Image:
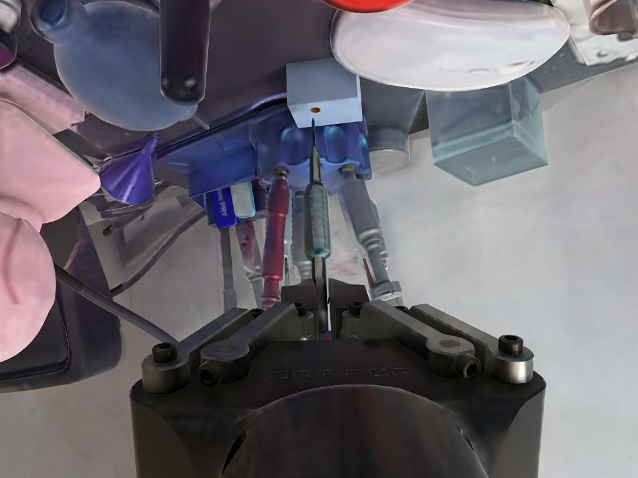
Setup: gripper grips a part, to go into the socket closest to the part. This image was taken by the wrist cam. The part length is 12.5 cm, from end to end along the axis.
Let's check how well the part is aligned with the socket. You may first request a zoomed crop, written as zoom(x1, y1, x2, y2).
zoom(270, 60, 390, 180)
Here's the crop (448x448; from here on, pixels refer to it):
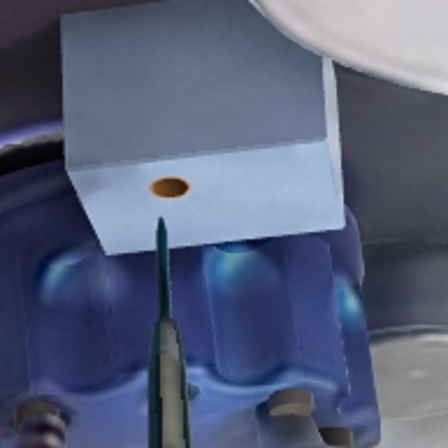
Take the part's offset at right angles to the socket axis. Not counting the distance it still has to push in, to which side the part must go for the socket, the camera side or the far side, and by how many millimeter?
To the far side, 8 mm.
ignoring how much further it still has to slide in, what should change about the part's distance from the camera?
make it farther
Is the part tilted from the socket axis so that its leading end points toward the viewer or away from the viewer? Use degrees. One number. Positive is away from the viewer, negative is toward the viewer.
15
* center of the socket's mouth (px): (169, 187)
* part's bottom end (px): (161, 218)
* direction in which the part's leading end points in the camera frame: [-0.04, -0.88, 0.48]
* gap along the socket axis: 9 mm
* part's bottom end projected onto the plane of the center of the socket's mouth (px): (158, 159)
